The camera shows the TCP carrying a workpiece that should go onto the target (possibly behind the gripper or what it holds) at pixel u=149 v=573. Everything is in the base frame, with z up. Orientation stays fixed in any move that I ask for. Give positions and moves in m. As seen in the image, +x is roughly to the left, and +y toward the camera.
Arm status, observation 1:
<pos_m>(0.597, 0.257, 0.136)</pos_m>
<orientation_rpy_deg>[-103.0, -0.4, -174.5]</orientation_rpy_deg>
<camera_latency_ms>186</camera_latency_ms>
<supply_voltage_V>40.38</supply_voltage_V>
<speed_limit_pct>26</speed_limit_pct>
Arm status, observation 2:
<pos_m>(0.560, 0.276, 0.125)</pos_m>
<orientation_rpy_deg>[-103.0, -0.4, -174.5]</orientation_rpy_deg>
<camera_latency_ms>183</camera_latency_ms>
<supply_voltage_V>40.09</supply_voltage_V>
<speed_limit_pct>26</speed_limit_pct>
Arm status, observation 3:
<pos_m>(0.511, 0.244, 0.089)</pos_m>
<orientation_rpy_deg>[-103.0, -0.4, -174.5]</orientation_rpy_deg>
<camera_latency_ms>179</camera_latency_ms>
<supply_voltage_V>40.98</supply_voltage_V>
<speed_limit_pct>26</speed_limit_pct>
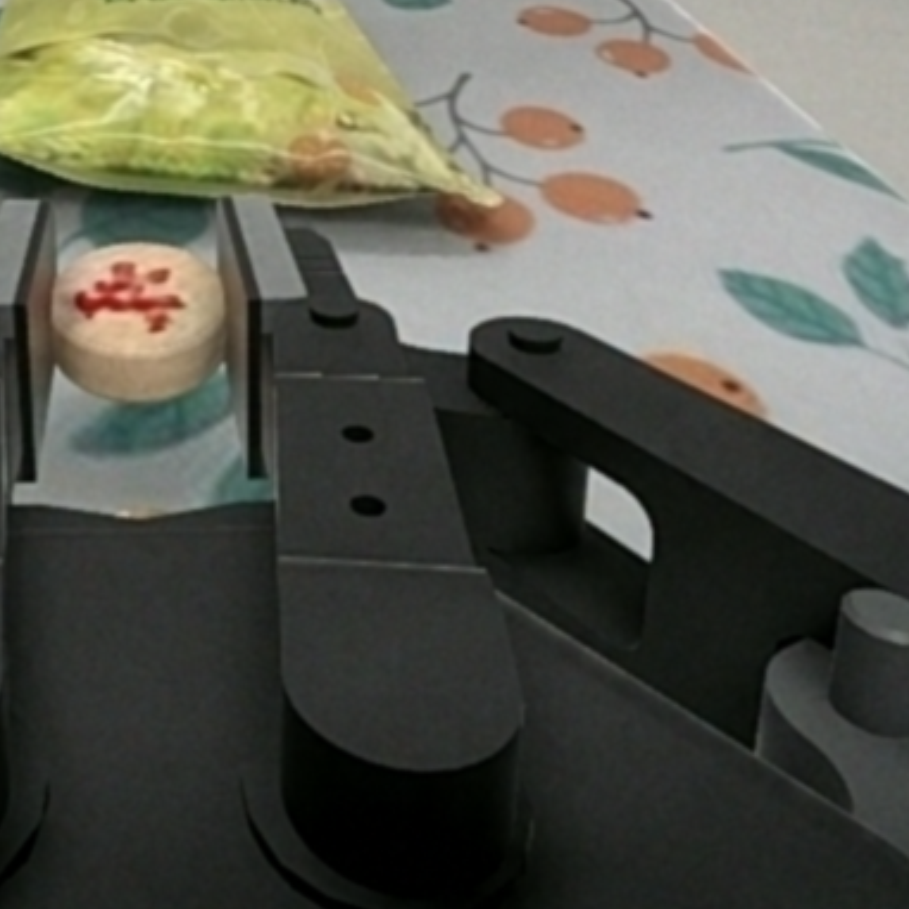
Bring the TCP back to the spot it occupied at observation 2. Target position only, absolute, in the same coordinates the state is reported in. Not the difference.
(0.560, 0.276, 0.125)

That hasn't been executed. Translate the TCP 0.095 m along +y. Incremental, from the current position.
(0.000, 0.095, 0.000)

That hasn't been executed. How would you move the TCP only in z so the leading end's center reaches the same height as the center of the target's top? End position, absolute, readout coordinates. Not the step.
(0.511, 0.244, 0.061)
